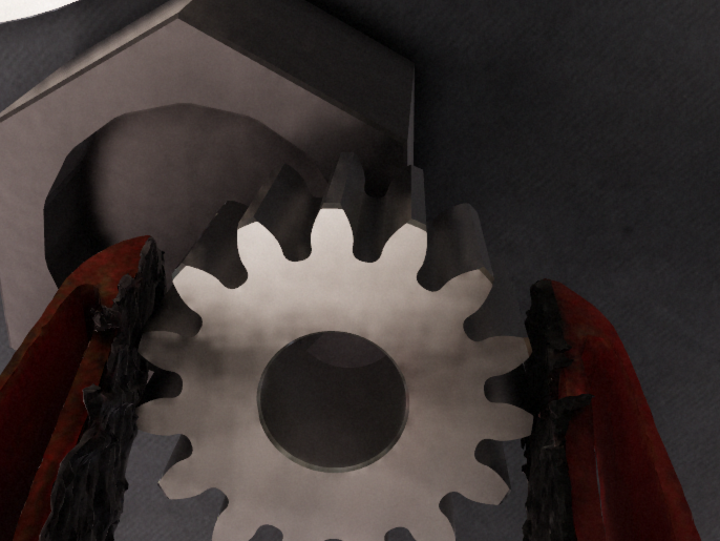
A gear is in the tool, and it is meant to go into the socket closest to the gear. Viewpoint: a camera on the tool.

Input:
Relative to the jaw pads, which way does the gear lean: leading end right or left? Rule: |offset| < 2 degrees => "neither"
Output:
neither
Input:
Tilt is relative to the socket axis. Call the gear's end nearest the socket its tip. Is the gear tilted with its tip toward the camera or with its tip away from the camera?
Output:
It's tilted 9° with its tip away from the camera.
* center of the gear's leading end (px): [348, 311]
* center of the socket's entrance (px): [196, 251]
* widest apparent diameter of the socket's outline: 314 px
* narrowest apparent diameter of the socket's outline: 271 px
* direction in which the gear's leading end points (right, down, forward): [0.02, -0.20, 0.98]
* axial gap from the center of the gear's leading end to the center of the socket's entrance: 0.0126 m
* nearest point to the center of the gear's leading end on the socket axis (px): [173, 296]
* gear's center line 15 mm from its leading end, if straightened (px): [336, 380]
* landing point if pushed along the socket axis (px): [356, 265]
